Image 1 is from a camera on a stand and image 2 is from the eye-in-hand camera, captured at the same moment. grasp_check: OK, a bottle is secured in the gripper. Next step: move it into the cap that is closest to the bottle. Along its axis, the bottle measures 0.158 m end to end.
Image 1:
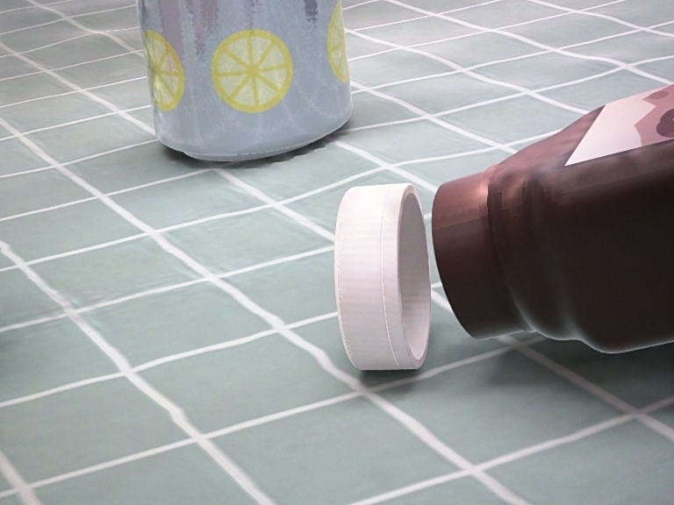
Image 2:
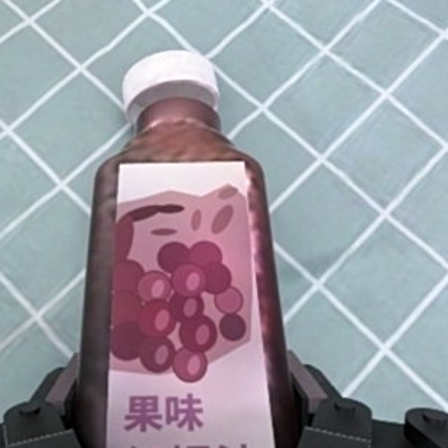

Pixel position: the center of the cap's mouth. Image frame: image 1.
(414,276)
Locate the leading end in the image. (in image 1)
(466,260)
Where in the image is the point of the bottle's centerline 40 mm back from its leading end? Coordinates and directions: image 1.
(640,219)
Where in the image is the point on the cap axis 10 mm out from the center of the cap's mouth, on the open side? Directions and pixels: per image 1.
(459,274)
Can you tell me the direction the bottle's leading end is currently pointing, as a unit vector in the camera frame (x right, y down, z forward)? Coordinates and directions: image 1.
[-0.88, 0.22, 0.42]
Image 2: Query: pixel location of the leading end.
(178,130)
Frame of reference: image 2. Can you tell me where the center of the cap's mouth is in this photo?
(173,109)
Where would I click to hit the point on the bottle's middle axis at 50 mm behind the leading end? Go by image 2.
(181,233)
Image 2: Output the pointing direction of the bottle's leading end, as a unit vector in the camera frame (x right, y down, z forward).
[-0.02, -0.89, 0.46]
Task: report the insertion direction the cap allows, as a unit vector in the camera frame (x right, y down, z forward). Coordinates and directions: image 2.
[-0.16, -0.96, 0.23]
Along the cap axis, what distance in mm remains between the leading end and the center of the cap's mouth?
12 mm
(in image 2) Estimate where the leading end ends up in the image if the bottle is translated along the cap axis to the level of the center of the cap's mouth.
(174,105)
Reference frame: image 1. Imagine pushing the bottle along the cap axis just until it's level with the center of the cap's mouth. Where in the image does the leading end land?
(413,262)
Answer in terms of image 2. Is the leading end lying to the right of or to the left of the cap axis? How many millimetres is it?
Right, 1 mm
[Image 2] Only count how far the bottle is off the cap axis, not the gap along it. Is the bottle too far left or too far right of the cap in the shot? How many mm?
Right, 1 mm
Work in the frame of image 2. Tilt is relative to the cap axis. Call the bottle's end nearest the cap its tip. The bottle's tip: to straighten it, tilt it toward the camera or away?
Toward, by 15°.
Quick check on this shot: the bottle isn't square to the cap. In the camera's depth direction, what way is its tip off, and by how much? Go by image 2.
Away from the camera, 15°
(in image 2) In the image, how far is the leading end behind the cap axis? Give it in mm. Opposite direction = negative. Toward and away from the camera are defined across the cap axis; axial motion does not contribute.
-3
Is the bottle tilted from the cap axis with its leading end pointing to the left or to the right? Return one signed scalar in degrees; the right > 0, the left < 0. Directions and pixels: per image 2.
6
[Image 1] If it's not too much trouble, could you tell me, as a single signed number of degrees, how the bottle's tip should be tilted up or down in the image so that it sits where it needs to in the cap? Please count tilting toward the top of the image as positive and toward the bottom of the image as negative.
+10°
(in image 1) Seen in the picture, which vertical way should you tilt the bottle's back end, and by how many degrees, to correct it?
Down, 10°
